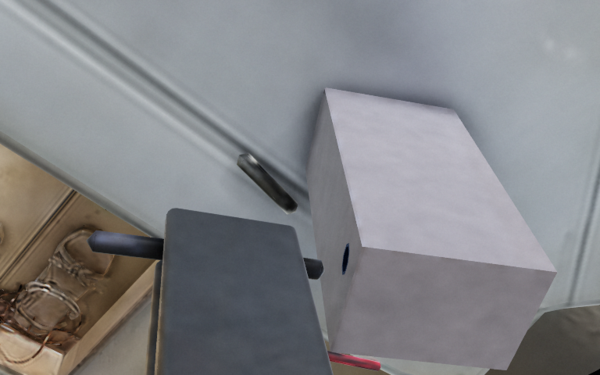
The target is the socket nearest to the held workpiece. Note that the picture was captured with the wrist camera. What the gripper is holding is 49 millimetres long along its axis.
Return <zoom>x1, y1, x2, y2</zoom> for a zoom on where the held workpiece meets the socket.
<zoom>300, 220, 400, 320</zoom>
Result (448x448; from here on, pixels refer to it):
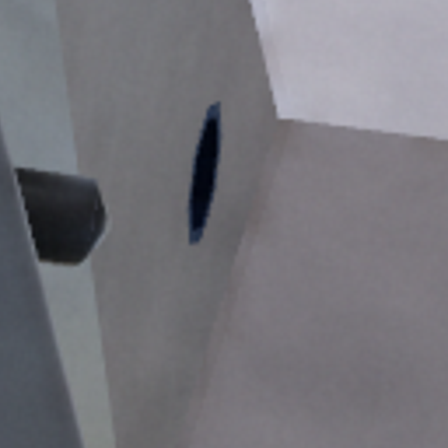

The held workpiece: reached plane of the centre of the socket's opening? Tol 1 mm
No
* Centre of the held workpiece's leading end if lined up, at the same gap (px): (90, 159)
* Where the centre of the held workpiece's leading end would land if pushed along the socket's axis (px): (234, 241)

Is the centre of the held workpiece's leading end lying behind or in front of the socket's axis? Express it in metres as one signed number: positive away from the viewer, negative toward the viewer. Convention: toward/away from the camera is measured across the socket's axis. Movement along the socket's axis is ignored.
-0.0074

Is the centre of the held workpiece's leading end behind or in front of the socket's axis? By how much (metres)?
In front, 0.0074 m
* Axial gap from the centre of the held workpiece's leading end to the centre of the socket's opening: 0.0059 m
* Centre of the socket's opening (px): (204, 173)
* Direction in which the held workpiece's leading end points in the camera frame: [0.95, 0.16, 0.27]
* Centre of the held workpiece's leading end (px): (114, 226)

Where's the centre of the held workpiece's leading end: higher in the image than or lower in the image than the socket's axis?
Lower

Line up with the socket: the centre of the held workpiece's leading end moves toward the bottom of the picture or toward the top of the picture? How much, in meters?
Up, 0.0031 m
